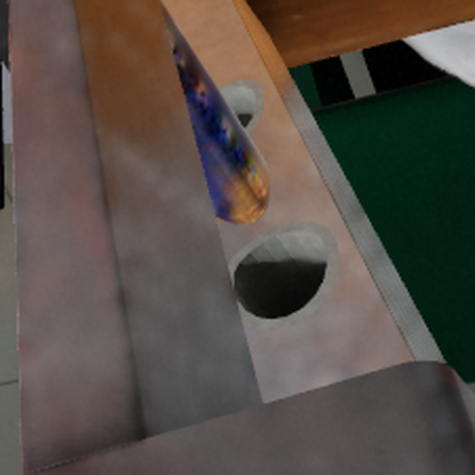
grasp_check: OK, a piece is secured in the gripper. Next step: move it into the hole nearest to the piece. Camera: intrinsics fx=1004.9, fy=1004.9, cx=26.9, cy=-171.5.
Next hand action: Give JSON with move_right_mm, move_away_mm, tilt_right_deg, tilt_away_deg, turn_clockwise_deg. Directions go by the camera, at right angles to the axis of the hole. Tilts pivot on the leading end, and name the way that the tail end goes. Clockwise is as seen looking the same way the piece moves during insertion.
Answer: {"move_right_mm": -2.2, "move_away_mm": 11.9, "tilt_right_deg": -3, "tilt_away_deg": 1, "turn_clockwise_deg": 0}
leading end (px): (246,205)
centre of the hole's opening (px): (279,271)
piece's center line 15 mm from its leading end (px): (199,134)
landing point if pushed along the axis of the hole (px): (323,308)
